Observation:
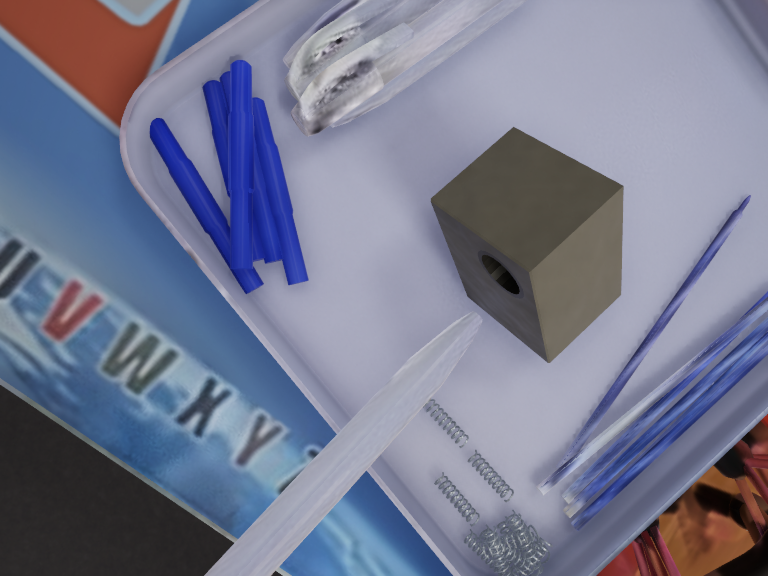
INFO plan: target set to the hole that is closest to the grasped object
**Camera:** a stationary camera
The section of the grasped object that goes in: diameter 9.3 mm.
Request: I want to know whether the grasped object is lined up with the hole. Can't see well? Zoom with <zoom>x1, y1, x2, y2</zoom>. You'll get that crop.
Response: <zoom>330, 180, 590, 440</zoom>
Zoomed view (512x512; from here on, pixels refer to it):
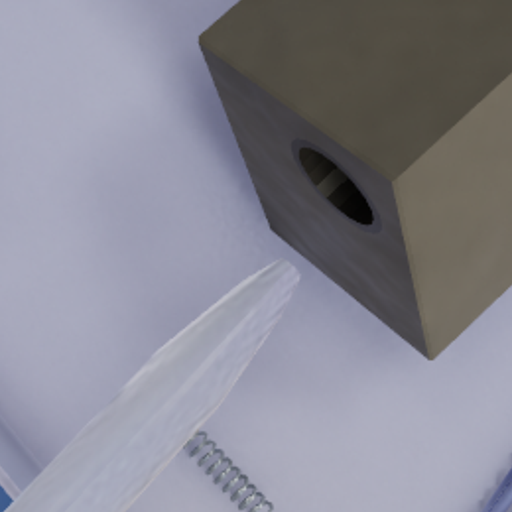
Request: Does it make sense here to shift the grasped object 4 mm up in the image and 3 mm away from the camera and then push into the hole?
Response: No. Swing the grasped object's rear end 4.4° up in the image and 4.7° away from the camera, pivoting on its leading end. Then make that move, and slide it straight in.
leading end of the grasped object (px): (289, 268)
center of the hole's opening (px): (335, 186)
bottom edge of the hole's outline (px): (371, 224)
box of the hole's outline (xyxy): [299, 147, 373, 224]
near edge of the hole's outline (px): (346, 175)
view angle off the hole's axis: 72.9°
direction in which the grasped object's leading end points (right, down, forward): [0.69, -0.69, 0.23]
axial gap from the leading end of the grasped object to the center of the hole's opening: 12 mm
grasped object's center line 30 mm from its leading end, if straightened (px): (101, 441)
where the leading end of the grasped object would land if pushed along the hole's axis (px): (361, 202)
